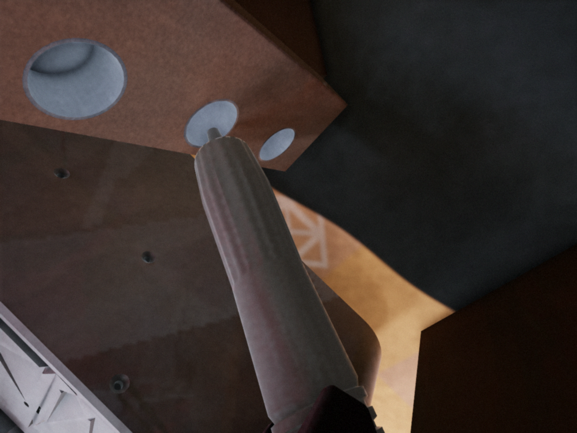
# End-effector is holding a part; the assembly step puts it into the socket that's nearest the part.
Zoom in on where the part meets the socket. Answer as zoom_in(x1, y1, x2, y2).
zoom_in(70, 0, 330, 260)
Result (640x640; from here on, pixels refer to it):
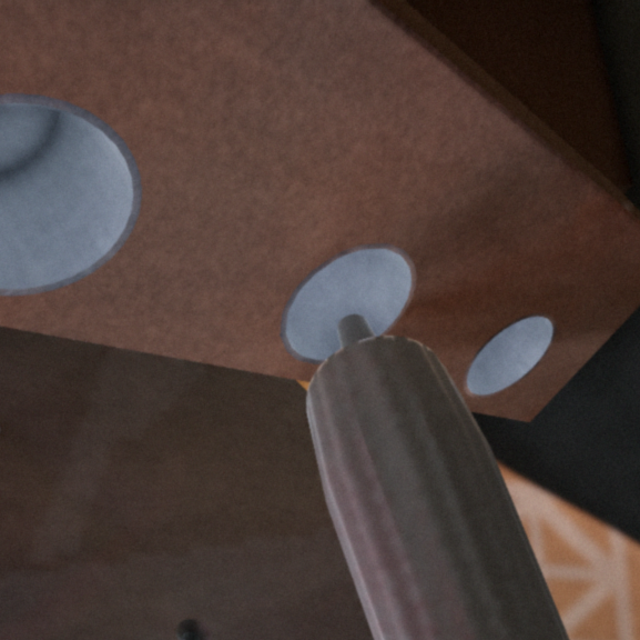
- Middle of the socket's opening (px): (350, 306)
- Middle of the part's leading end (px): (352, 327)
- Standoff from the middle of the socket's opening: 5.2 mm
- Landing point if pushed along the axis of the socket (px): (340, 311)
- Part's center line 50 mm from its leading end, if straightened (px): (481, 496)
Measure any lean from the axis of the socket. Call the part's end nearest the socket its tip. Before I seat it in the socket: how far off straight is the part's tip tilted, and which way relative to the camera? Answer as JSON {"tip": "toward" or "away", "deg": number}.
{"tip": "away", "deg": 16}
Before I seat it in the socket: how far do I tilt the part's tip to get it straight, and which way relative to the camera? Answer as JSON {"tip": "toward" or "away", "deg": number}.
{"tip": "toward", "deg": 16}
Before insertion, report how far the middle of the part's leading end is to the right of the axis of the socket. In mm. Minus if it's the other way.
-2.4
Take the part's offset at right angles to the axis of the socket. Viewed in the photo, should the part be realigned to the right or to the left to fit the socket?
Right
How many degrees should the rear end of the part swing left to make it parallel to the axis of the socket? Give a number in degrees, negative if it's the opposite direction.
-11
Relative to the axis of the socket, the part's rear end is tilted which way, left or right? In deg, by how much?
Left, 11 degrees
